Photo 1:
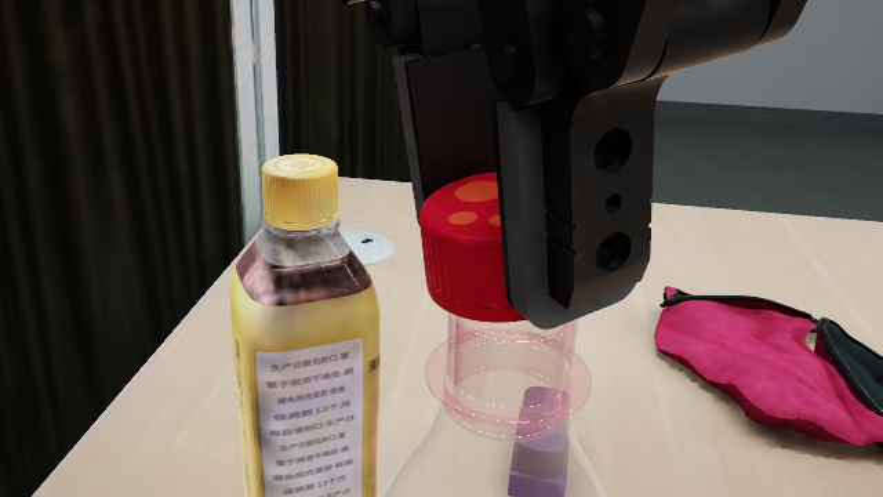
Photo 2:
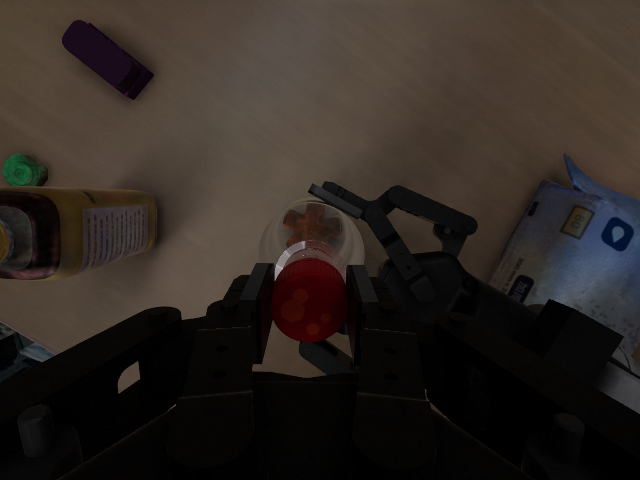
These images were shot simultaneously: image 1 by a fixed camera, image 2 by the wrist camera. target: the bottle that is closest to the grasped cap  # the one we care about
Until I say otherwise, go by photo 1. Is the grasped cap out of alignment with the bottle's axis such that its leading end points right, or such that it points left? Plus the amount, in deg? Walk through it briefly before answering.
Leading end at [505, 278]
10 mm back along its center line: [501, 230]
If it were straight, that would be at [509, 228]
The difference has a component of 7.8 px left
At about 5.58 px/mm, that's 7.8 / 5.58 = 1.4 mm
Its rear end leans asin(1.4 / 10) = 8° that way, so its leading end points right
Answer: 8 degrees right
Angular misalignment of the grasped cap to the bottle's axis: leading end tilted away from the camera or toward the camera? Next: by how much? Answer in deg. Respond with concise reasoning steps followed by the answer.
Leading end at [505, 278]
10 mm back along its center line: [501, 230]
If it were straight, that would be at [509, 228]
The difference has a component of 1.9 px toward the camera
At about 2.18 px/mm, that's 1.9 / 2.18 = 0.9 mm
Its rear end leans asin(0.9 / 10) = 5° that way, so its leading end points away from the camera
Answer: 5 degrees away
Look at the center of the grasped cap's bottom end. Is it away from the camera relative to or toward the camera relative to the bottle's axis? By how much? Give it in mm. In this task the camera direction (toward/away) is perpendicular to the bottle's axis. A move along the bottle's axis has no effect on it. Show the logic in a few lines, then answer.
Photo 1: leading end at [505, 278], bottle at [513, 306]
Photo 2: leading end at [309, 292], bottle at [309, 283]
Let g be the gap along the axis, d the offset away from photo 1's camera, and s the offset to the right in photo 1
s ≈ -1.9 mm
In photo 1 it looks 5.2 mm out along the axis: 0.88 g + 0.48 d = 5.2
In photo 2 it looks -0.2 mm across the axis (right is positive): -0.8 d + 0.6 s = -0.2
Solving: g = 6.6 mm, d = -1.2 mm
Answer: 1.2 mm toward
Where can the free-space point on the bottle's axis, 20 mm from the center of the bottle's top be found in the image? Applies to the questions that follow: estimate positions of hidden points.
[522, 209]
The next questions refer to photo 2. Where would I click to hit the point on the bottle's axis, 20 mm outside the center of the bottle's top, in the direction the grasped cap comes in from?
[310, 295]
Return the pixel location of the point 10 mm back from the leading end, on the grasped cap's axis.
[309, 302]
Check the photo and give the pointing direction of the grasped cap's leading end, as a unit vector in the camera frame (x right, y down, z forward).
[-0.02, -0.28, 0.96]
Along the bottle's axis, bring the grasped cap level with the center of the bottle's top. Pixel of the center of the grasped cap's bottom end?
[309, 288]
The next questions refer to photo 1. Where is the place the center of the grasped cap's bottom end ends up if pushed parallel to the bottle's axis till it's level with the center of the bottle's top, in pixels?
[502, 308]
